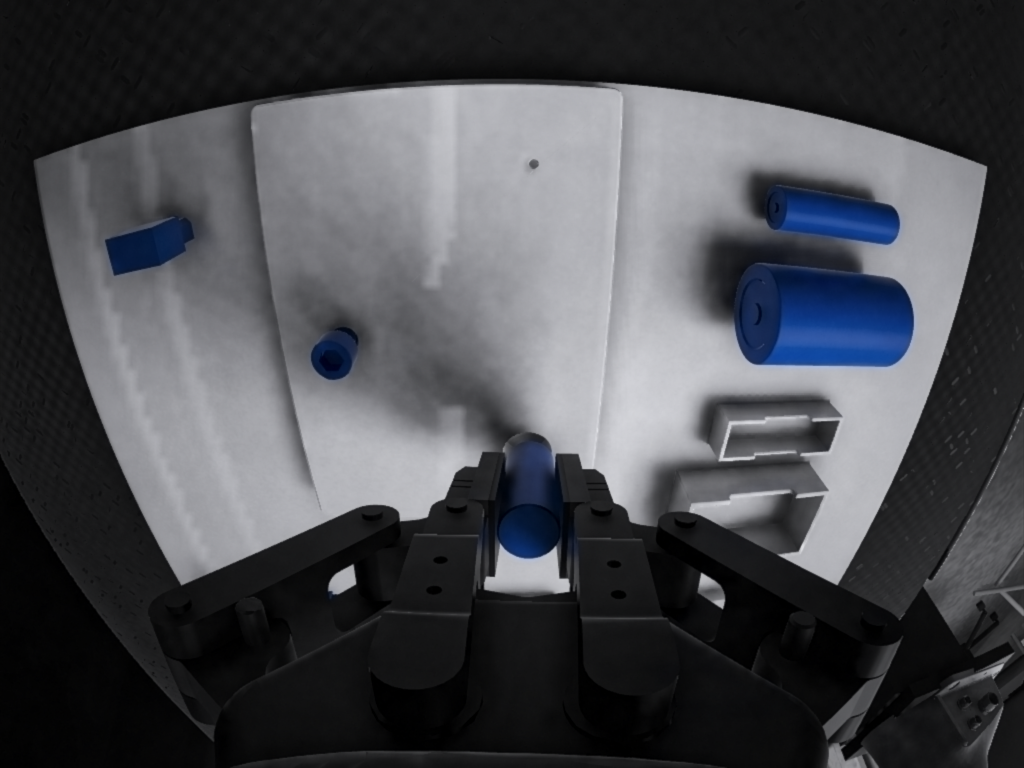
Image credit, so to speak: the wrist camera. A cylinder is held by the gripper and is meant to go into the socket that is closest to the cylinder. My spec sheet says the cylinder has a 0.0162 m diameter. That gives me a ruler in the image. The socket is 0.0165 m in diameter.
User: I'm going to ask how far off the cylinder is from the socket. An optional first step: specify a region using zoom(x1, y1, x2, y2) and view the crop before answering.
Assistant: zoom(420, 380, 680, 640)
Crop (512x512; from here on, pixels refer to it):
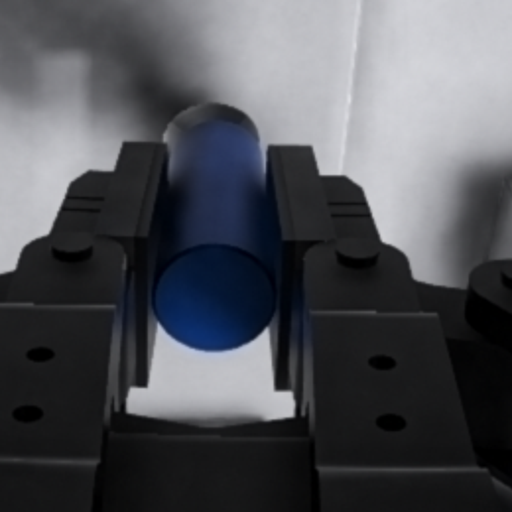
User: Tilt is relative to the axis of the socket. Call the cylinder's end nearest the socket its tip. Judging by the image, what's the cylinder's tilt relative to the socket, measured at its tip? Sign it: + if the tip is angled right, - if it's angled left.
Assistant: 2.2°
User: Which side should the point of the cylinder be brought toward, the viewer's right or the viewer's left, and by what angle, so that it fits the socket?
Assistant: The viewer's left, 2.2°
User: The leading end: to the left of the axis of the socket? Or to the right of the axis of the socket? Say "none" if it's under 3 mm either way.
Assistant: none
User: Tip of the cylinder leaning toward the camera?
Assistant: No
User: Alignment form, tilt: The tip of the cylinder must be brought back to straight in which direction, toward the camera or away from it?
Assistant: The tip must be brought back 16.8° toward the camera.
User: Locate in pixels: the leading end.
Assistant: (216, 163)
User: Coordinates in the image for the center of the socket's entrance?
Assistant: (211, 142)
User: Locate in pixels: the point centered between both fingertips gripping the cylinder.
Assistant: (216, 219)
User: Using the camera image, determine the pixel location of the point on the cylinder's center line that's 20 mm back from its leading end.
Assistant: (216, 210)
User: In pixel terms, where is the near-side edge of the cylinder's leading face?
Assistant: (213, 119)
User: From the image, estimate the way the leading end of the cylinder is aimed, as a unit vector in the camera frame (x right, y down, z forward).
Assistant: [0.04, -0.22, 0.98]
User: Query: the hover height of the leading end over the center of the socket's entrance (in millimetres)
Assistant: 6
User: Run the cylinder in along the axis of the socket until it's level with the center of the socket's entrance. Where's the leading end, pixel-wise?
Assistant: (215, 142)
